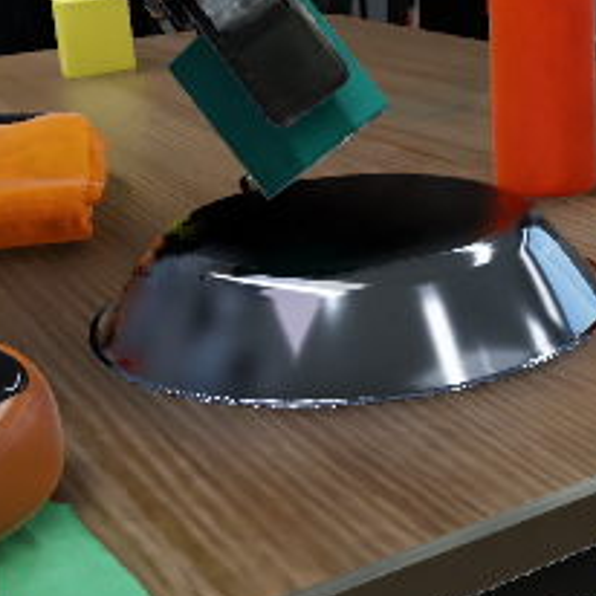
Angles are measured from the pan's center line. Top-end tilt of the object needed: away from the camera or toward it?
The top end needs tilting 14° toward the camera.

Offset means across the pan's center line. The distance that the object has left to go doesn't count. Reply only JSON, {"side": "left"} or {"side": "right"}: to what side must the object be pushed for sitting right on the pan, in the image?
{"side": "right"}

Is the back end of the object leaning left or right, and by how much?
Left, 33°

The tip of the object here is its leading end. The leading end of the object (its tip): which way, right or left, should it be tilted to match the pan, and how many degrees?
Left, 33°

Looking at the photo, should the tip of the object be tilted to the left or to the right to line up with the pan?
To the left.
